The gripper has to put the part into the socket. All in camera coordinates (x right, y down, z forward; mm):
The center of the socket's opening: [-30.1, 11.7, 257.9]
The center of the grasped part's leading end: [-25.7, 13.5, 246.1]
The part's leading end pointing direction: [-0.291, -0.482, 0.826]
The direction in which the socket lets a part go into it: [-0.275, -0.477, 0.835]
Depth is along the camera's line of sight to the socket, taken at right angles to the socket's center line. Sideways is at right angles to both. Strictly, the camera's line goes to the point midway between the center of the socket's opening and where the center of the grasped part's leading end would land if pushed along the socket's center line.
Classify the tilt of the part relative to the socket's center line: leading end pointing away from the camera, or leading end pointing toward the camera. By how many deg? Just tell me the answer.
Toward, 1°
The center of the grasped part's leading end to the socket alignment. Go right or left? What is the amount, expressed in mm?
Left, 2.1 mm
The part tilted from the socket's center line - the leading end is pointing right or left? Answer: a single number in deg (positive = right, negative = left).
-1
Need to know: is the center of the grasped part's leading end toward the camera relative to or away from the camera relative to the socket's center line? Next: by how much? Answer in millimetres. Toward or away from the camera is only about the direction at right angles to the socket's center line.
Toward, 3.9 mm
